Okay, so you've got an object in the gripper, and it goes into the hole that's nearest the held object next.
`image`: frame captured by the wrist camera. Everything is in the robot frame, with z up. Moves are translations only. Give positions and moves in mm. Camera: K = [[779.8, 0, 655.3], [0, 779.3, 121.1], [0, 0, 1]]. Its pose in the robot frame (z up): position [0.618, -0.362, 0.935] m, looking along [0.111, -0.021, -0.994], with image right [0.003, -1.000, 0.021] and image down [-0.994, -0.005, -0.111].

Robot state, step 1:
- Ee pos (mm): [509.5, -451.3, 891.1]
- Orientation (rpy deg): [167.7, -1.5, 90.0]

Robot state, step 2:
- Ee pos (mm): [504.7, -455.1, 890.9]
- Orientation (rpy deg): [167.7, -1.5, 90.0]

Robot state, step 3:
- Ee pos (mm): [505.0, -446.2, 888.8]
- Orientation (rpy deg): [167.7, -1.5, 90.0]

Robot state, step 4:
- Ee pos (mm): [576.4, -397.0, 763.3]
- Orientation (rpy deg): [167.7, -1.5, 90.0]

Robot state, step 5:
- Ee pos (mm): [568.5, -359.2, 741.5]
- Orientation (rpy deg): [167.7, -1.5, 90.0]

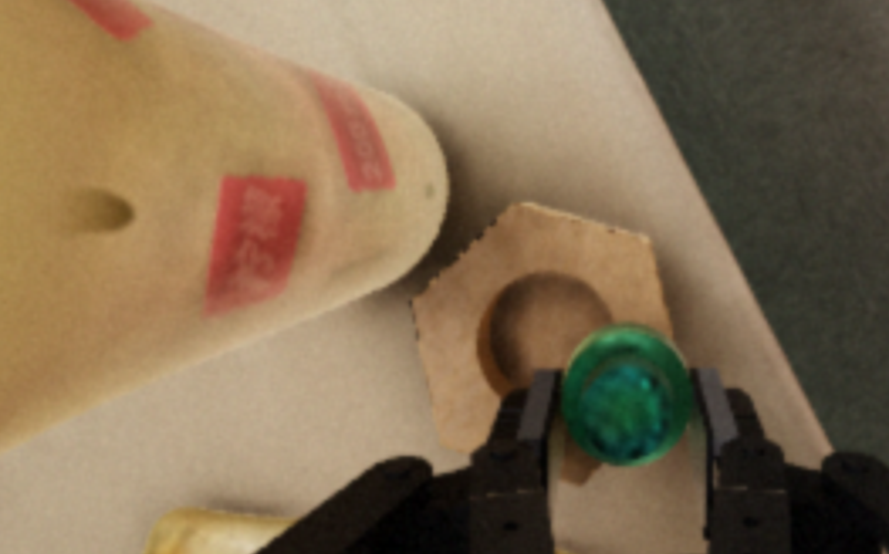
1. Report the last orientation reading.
[167.7, -1.5, 90.0]
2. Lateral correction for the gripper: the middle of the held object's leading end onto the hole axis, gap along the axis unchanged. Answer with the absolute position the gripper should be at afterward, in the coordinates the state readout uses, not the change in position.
[578.5, -338.3, 741.5]
